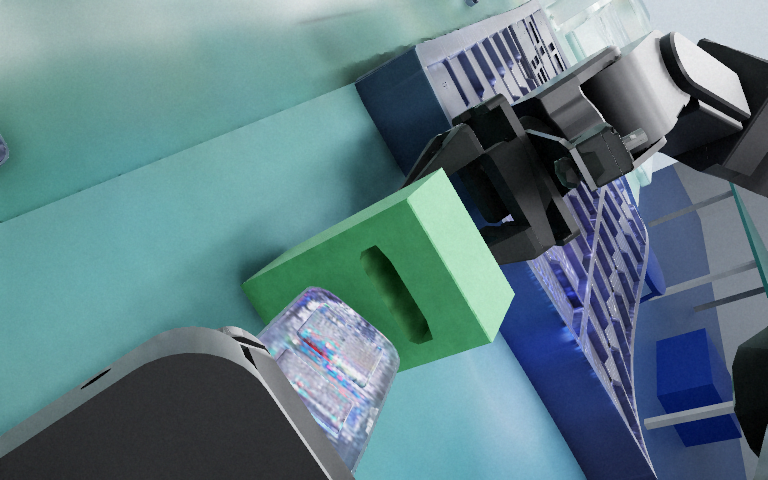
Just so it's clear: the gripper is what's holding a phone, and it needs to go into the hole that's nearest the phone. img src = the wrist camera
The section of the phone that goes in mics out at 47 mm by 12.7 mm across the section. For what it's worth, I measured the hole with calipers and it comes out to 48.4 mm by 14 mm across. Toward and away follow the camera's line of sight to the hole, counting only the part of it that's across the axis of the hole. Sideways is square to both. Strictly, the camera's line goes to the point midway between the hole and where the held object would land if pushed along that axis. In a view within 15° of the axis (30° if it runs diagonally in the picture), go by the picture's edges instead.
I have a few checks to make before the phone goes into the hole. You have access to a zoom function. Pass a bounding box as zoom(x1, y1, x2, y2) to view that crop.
zoom(180, 170, 460, 450)
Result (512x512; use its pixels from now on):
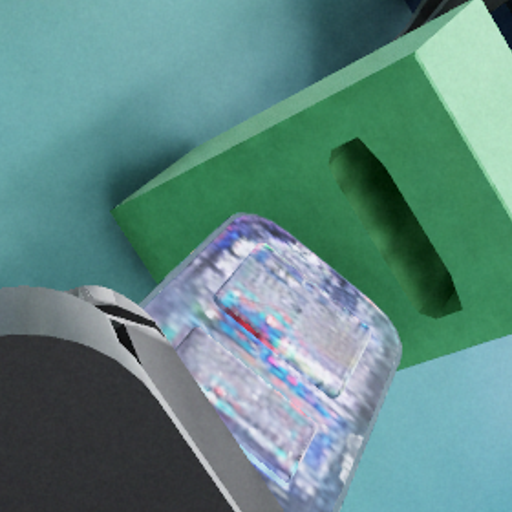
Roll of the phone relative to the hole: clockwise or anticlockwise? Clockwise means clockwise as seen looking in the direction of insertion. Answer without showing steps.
Anticlockwise
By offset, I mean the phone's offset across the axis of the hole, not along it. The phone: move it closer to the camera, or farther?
Closer
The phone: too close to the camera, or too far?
Too far
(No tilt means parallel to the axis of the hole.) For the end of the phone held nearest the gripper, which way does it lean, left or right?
right
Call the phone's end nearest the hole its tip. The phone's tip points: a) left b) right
a
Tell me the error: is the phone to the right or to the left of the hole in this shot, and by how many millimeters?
To the left, 6.2 millimeters
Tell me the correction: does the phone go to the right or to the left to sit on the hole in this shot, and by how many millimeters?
To the right, 6.2 millimeters
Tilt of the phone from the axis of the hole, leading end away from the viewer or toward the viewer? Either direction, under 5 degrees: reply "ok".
Away
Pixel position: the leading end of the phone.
[319, 278]
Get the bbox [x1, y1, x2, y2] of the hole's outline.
[328, 141, 458, 317]
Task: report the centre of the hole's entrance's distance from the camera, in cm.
25.3 cm
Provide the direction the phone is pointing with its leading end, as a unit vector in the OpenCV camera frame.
[0.24, -0.30, 0.92]
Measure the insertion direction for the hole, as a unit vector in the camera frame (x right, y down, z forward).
[0.40, -0.38, 0.83]
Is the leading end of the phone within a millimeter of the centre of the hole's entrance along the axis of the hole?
No
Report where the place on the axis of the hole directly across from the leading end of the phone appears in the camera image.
[352, 283]
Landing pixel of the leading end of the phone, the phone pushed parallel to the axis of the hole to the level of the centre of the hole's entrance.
[364, 226]
